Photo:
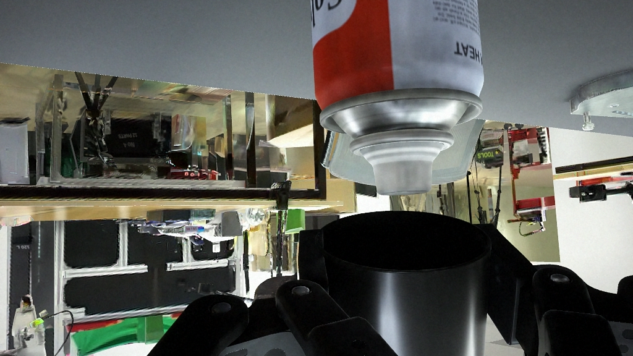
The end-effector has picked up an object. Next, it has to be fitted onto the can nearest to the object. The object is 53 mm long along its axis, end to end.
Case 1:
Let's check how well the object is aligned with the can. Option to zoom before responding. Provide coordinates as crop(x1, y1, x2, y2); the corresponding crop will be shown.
crop(260, 106, 510, 356)
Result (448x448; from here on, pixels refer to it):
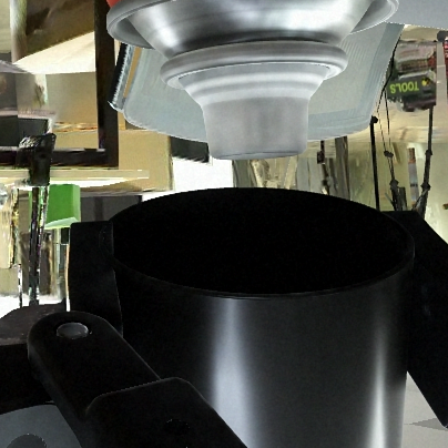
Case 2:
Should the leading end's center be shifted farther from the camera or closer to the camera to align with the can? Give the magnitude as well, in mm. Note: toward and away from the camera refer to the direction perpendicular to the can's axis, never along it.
Hard to tell from this view: probably between 8.0 mm closer and 3.0 mm farther. A closer look or another angle would help.
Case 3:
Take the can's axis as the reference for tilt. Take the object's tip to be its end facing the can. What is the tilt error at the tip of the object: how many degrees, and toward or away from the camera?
20° toward the camera
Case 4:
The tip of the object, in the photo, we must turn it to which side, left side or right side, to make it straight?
left
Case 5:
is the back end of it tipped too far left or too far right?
left
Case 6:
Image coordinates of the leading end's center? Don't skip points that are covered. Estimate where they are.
(252, 232)
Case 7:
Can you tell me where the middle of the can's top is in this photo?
(258, 156)
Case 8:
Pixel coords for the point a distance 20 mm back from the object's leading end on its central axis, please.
(251, 339)
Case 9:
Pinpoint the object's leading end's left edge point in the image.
(100, 229)
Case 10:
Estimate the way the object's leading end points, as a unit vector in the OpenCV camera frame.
[-0.03, -0.97, -0.23]
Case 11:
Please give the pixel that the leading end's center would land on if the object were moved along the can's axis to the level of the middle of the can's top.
(247, 156)
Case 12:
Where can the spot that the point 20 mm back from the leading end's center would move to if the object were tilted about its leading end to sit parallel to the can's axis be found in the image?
(260, 351)
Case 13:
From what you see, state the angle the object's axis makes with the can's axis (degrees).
20
